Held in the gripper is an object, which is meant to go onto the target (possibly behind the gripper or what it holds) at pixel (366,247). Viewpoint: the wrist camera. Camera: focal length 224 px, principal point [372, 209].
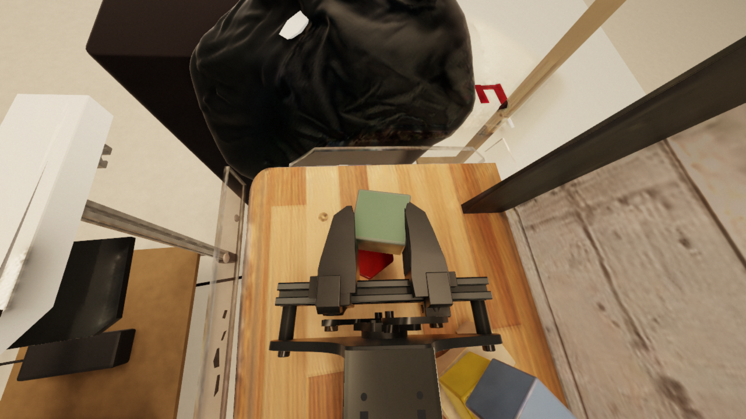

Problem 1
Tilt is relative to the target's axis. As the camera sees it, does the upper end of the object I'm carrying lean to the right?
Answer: No
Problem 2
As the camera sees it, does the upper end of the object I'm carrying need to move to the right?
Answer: Yes
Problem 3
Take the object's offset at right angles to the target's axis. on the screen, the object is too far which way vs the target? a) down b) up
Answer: b
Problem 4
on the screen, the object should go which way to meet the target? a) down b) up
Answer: a
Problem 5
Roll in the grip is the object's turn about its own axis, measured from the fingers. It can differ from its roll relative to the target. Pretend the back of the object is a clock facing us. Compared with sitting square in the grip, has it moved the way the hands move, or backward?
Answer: It has moved the way the hands move, 10.1°.
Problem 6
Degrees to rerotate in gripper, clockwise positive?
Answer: -10.1°
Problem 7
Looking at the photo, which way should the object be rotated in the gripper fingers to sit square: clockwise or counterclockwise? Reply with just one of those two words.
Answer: counterclockwise
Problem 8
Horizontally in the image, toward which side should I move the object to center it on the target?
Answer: The left.
